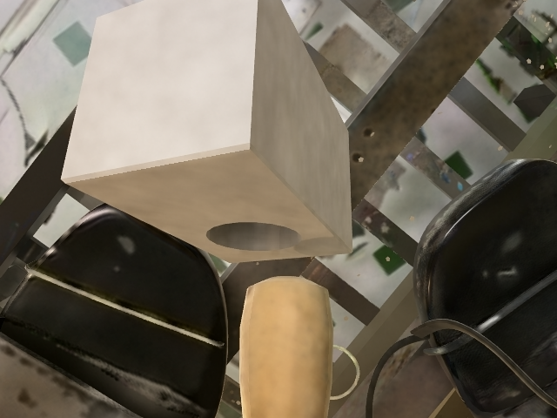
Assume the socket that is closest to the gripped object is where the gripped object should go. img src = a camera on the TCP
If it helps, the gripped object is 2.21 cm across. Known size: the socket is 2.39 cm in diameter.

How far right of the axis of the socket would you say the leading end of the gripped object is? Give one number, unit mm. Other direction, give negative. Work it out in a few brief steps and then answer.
Leading end at [287, 280], socket at [254, 237]
Gap along the axis ≈ 10.0 mm
Pushed straight in, it lands at [288, 241]
Its miss has a component of 34.6 px right
Scale that way ≈ 3.93 px/mm
Offset = 34.6 / 3.93 = 8.8 mm
=> +8.8

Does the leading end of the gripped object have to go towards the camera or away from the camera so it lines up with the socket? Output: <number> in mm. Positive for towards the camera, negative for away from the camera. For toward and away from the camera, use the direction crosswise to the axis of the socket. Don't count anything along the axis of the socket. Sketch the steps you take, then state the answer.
Leading end at [287, 280], socket at [254, 237]
Gap along the axis ≈ 10.0 mm
Pushed straight in, it lands at [288, 241]
Its miss has a component of 2.7 px away from the camera
Scale that way ≈ 1.15 px/mm
Offset = 2.7 / 1.15 = 2.3 mm
=> +2.3
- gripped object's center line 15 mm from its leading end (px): [286, 343]
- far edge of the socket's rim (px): [255, 250]
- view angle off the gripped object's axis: 78 degrees
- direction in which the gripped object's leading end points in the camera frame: [0.03, -0.93, 0.36]
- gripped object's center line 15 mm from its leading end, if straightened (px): [286, 343]
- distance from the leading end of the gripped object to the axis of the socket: 9.1 mm
